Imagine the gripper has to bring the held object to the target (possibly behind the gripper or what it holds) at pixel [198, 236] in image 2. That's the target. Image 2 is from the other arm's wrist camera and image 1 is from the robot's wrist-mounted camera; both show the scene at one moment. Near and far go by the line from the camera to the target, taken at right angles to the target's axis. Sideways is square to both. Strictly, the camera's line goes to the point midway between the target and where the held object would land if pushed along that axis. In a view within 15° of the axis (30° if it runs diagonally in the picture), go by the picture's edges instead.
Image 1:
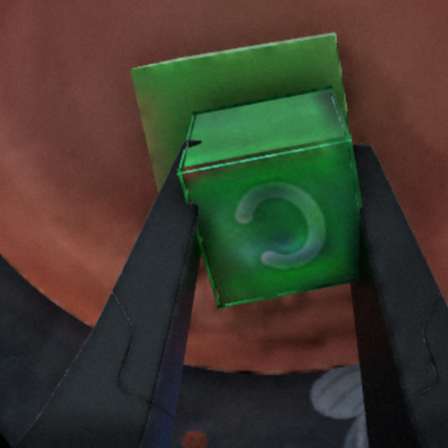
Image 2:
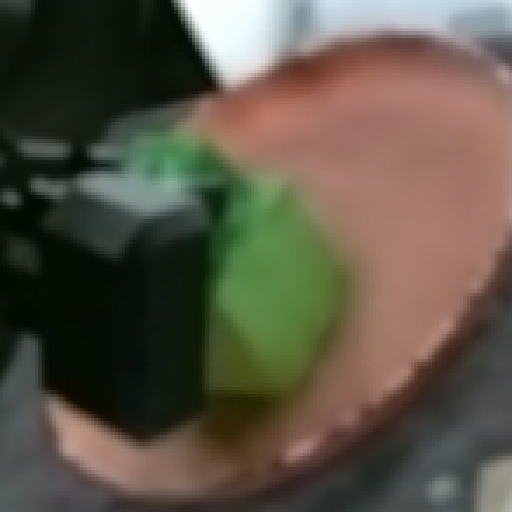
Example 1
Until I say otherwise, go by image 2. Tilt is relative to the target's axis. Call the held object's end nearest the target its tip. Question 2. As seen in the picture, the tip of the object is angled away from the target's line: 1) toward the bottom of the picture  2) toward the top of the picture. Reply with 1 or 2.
2
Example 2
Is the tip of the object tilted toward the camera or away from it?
away
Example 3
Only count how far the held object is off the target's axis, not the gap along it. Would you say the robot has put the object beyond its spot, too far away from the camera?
No
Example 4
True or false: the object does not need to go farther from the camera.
False
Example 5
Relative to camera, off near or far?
Near
